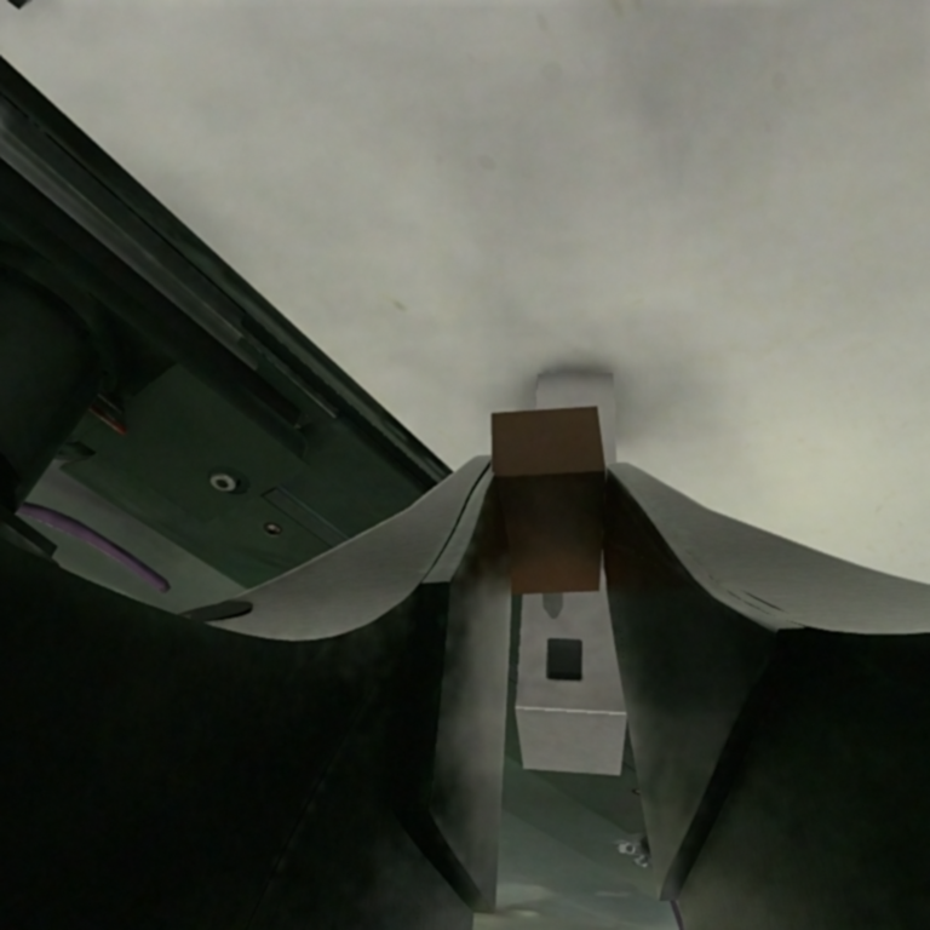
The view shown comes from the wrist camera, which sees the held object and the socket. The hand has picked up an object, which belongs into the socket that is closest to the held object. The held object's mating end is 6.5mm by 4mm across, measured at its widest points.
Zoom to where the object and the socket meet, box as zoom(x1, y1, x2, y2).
zoom(410, 540, 690, 820)
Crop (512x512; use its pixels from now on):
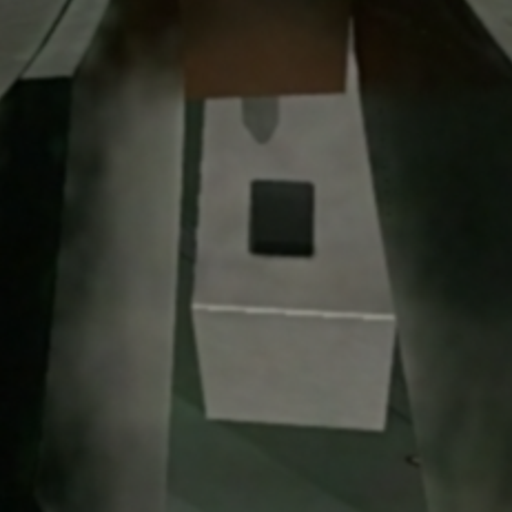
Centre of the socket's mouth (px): [281, 217]
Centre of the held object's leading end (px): [261, 129]
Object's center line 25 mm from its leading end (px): [256, 7]
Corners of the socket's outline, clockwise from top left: [250, 178], [314, 181], [314, 258], [247, 255]
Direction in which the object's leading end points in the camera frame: [0.11, 0.64, 0.76]
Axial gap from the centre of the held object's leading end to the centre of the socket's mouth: 31.3 mm
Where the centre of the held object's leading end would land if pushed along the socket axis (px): [267, 258]

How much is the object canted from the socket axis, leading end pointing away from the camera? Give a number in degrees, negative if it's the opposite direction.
+3

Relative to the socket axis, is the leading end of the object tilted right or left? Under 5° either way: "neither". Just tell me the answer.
neither

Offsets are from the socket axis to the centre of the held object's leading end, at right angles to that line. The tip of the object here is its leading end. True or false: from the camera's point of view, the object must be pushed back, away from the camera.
True
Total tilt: 3°
